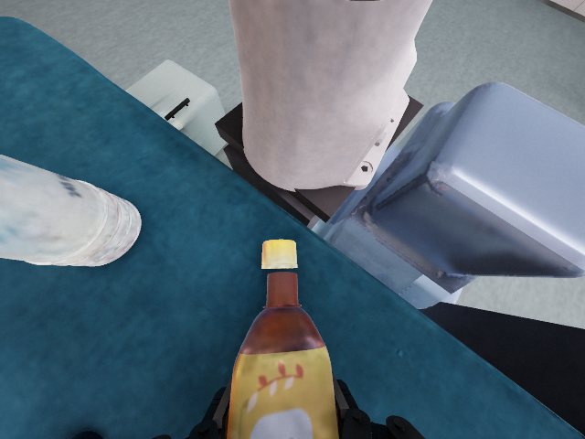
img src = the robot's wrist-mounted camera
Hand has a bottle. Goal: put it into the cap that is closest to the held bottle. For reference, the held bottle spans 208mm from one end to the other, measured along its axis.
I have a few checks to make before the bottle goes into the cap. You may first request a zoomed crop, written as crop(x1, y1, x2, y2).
crop(210, 230, 390, 410)
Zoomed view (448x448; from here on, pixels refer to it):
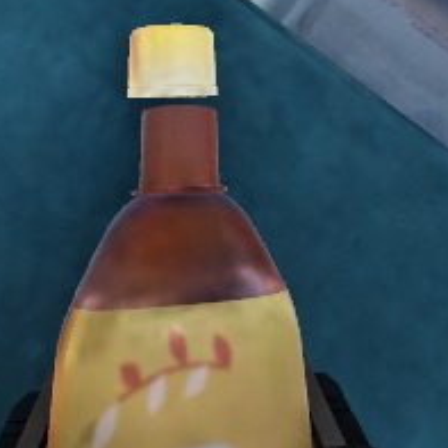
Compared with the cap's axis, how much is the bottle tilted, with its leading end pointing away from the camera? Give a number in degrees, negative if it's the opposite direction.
+11
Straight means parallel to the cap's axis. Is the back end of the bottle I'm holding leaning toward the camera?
Yes.
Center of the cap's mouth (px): [172, 96]
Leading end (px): [179, 111]
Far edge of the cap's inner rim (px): [172, 96]
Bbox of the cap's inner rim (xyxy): [135, 95, 209, 97]
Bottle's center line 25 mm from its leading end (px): [180, 194]
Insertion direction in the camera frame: [-0.03, -0.96, 0.27]
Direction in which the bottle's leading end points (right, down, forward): [-0.04, -0.89, 0.45]
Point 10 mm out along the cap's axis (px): [173, 126]
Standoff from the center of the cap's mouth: 5.2 mm
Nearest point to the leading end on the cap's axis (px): [172, 111]
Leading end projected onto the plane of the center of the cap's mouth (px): [179, 95]
